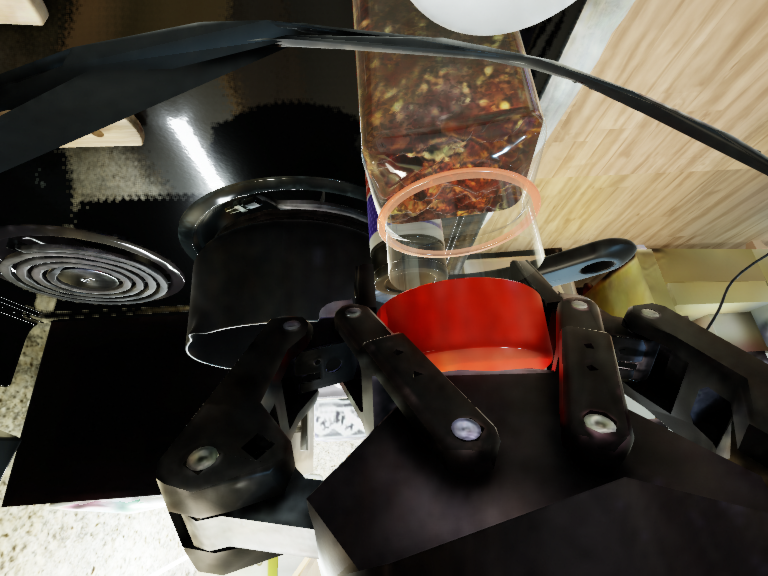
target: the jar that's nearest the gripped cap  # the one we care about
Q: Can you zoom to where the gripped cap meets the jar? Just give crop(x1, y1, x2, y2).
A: crop(280, 70, 640, 430)
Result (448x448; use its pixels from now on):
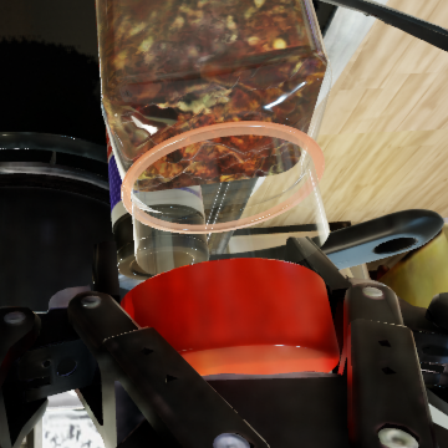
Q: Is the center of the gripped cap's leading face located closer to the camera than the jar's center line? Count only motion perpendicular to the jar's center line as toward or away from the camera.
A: No
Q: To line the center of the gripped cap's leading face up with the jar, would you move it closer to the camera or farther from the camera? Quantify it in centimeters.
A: Closer, 1.01 cm
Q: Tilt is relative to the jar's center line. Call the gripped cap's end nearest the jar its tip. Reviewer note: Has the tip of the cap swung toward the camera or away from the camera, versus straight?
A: The tip has swung 5° away from the camera.
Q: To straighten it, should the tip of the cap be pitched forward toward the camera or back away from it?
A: The tip should be pitched forward toward the camera.
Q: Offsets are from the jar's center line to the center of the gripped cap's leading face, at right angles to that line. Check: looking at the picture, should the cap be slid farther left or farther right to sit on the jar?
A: Farther right
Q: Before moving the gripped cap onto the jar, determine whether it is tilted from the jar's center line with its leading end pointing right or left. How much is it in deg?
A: 0 degrees
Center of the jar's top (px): (220, 191)
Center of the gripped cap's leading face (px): (219, 304)
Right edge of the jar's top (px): (325, 173)
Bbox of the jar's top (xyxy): [121, 128, 324, 235]
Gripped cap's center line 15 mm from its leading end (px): (226, 357)
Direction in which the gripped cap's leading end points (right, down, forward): [-0.04, -0.89, 0.44]
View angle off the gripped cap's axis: 68 degrees
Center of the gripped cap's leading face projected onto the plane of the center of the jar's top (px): (206, 210)
